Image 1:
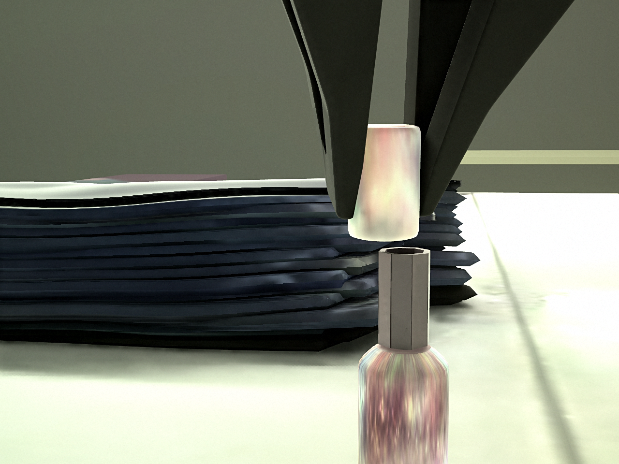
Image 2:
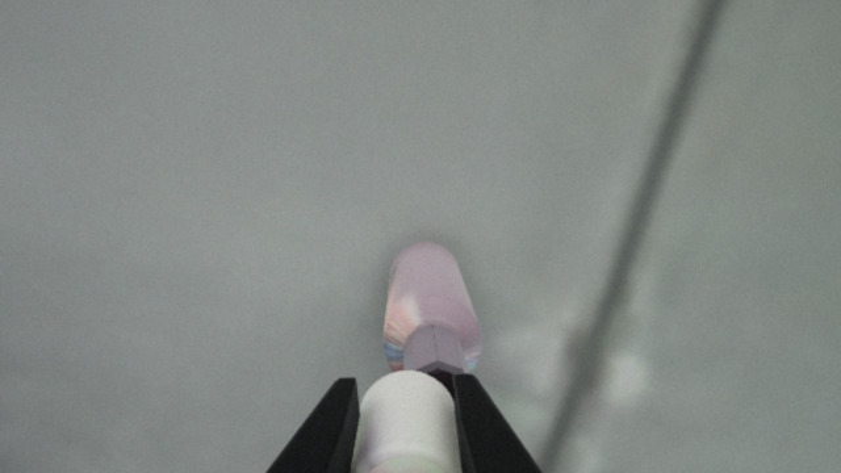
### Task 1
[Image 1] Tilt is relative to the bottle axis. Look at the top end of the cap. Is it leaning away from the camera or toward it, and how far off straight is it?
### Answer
Toward the camera, 3 degrees
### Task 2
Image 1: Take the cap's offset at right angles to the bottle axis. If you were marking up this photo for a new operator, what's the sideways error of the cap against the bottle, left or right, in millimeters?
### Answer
Left, 5.1 mm
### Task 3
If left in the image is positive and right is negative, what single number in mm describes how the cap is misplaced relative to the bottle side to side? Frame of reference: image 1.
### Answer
+5.1 mm
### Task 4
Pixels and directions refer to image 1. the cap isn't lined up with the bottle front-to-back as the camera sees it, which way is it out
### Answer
forward, toward the camera
